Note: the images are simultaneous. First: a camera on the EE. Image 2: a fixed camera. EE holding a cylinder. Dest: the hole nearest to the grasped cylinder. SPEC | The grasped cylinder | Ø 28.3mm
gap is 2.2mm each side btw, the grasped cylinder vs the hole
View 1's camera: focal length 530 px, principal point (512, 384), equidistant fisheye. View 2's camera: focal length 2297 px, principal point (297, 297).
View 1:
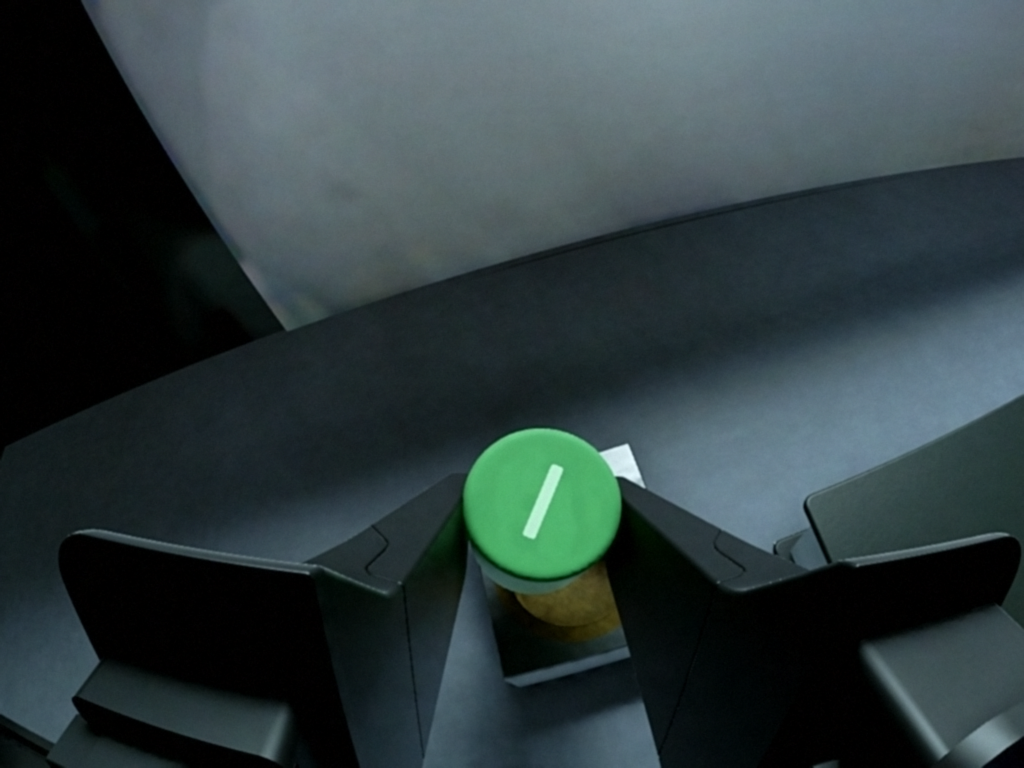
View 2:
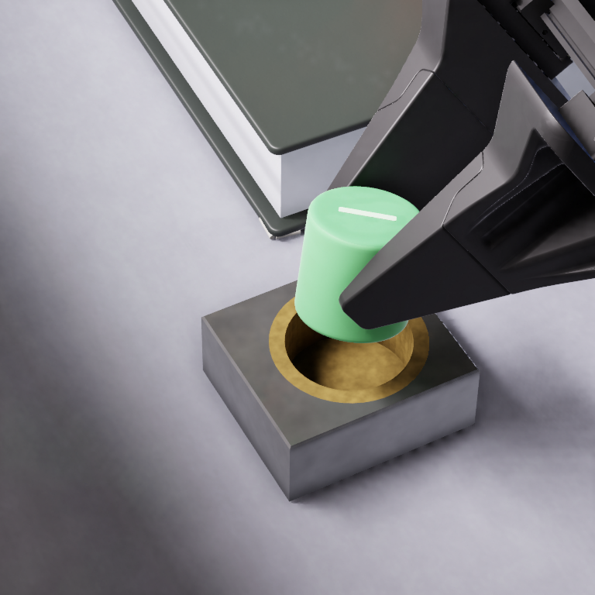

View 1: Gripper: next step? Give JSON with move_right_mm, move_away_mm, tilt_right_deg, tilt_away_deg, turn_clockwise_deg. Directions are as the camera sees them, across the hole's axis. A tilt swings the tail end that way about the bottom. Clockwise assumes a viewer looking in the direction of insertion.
{"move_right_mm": 6.0, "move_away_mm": -4.0, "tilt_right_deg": -9, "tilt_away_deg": 14, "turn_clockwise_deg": 0}
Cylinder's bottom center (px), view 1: (533, 532)
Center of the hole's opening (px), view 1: (572, 563)
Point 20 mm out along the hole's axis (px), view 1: (563, 536)
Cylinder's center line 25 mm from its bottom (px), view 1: (541, 505)
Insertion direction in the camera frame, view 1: [0.20, 0.60, 0.78]
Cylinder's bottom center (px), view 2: (351, 312)
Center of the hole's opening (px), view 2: (349, 341)
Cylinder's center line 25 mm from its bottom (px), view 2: (365, 226)
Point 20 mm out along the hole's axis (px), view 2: (351, 288)
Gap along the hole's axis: 18.9 mm
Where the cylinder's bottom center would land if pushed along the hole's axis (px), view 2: (349, 362)
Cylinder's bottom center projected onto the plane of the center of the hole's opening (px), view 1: (544, 558)
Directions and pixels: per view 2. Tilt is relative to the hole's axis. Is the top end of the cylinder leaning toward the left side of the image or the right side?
Right side
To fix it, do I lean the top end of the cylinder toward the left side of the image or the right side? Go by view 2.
Left side
